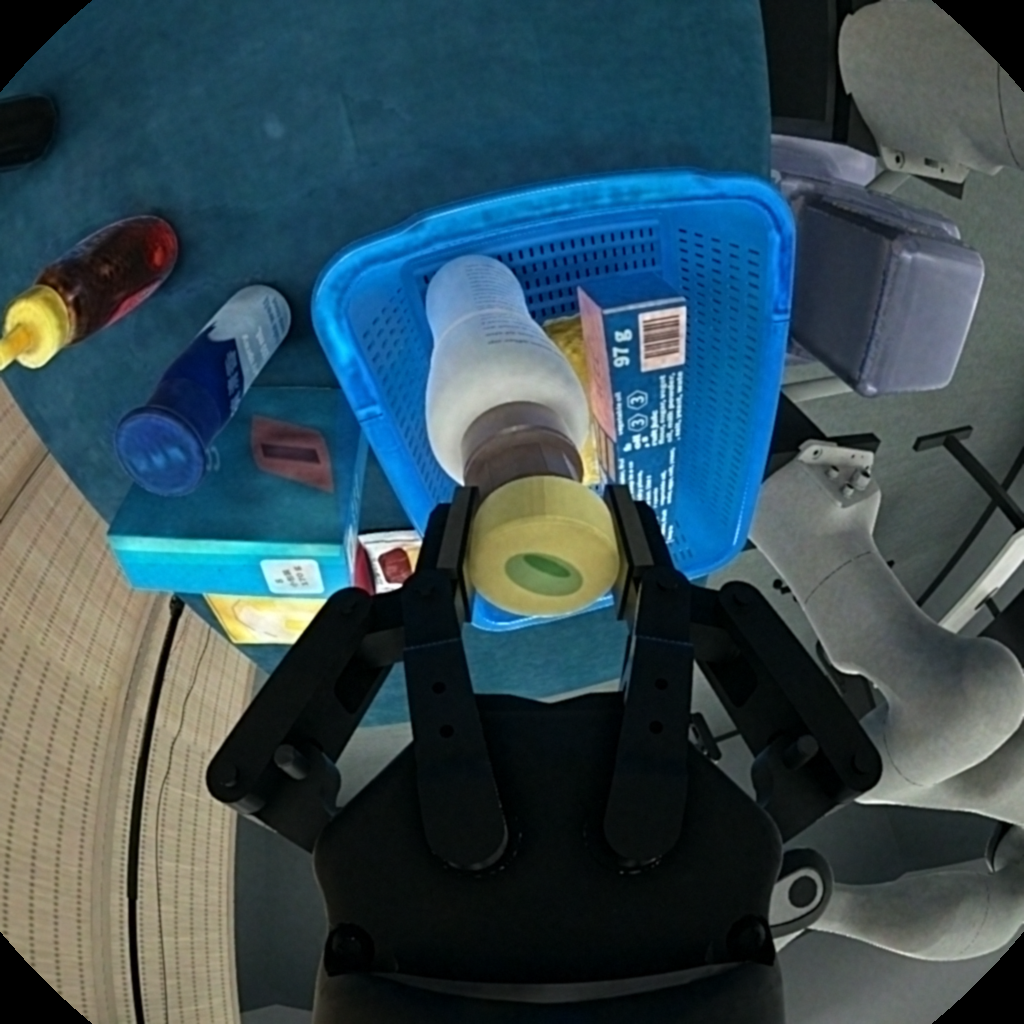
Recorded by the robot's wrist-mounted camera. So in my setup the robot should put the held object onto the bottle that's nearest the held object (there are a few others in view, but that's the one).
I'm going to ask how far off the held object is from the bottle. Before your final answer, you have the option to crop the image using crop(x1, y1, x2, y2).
crop(410, 410, 630, 630)
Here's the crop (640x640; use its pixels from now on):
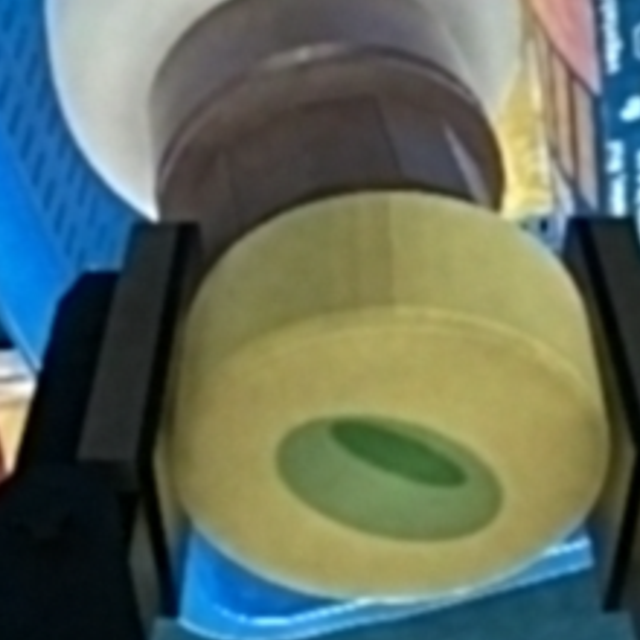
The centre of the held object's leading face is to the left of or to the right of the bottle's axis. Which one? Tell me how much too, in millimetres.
1.4 mm right
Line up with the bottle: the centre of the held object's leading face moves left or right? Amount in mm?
1.4 mm left
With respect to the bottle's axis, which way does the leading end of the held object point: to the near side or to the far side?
far side
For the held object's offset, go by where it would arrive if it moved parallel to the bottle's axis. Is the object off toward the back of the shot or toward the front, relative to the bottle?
Toward the front
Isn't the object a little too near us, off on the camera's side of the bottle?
Yes
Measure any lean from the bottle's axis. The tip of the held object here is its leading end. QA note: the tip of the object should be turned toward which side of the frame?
Left
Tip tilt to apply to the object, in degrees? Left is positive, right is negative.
+9°
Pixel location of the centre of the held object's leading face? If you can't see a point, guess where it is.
(386, 344)
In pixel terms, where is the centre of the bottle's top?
(359, 298)
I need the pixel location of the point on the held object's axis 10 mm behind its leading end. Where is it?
(389, 418)
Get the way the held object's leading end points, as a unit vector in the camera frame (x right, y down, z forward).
[0.02, -0.67, 0.75]
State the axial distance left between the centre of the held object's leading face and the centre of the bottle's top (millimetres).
12.6
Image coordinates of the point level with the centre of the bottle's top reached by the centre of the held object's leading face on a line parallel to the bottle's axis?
(362, 260)
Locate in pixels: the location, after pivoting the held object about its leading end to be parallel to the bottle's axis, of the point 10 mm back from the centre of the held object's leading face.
(407, 420)
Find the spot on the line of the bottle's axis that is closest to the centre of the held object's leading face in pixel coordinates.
(383, 383)
